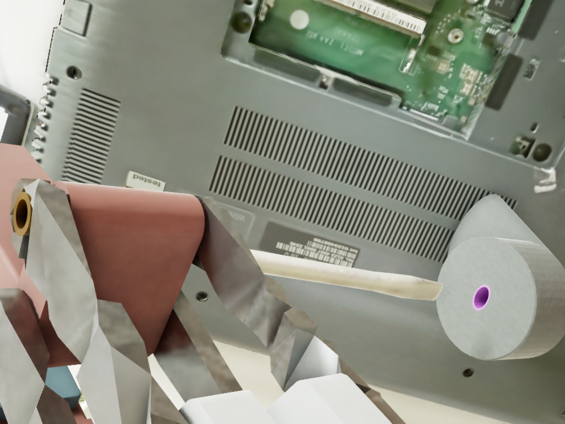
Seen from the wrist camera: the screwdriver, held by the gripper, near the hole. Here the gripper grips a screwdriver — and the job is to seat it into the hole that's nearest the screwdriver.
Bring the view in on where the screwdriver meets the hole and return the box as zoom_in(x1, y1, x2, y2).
zoom_in(370, 210, 540, 380)
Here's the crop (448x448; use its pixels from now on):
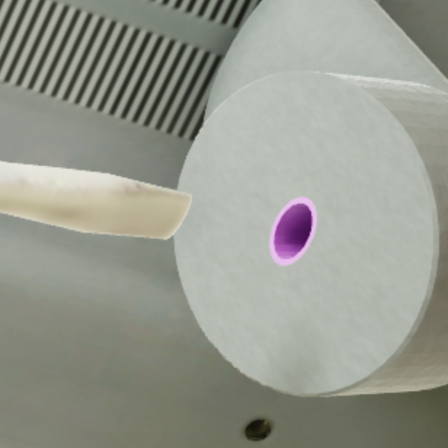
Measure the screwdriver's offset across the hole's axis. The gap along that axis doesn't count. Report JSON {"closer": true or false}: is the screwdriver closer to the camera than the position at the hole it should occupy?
{"closer": true}
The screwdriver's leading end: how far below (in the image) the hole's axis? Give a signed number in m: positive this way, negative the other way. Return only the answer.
-0.0016
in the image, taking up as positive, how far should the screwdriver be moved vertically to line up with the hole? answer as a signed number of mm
-1.6 mm
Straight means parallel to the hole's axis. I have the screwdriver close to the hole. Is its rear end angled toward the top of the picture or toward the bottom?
Top
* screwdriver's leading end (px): (179,216)
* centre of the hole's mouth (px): (292,231)
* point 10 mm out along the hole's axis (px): (248,230)
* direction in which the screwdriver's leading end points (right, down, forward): [0.82, 0.17, 0.54]
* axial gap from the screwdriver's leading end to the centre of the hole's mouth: 0.0277 m
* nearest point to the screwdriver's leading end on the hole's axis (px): (163,228)
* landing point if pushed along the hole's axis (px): (308,220)
